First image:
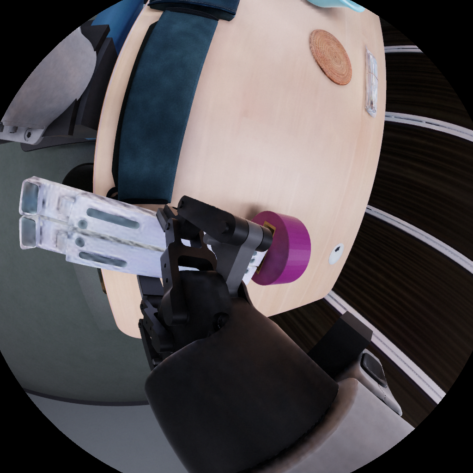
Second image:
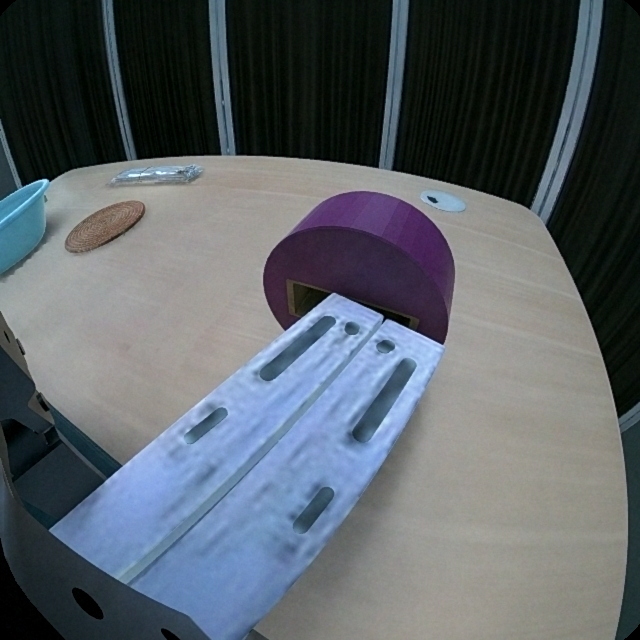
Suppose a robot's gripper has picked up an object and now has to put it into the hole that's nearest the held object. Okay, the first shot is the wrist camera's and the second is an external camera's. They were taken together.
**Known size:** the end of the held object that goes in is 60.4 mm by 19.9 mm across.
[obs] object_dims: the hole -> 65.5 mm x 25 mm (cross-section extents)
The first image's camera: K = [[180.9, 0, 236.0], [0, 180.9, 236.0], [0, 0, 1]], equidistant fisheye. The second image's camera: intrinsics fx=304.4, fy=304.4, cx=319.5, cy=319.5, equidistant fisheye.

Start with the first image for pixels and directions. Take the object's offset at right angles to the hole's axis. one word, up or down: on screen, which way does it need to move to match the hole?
up
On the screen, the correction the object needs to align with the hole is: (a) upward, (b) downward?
(a) upward
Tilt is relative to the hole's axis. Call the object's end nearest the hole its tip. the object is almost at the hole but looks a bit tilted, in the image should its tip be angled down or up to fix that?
its tip should be angled up.
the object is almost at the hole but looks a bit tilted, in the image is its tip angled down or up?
its tip is angled down.
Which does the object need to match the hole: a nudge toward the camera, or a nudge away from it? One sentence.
It needs a nudge toward the camera.
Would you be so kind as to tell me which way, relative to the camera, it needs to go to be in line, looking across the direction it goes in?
Toward the camera
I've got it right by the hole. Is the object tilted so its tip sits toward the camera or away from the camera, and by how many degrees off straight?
Tip away from the camera, 12.8°
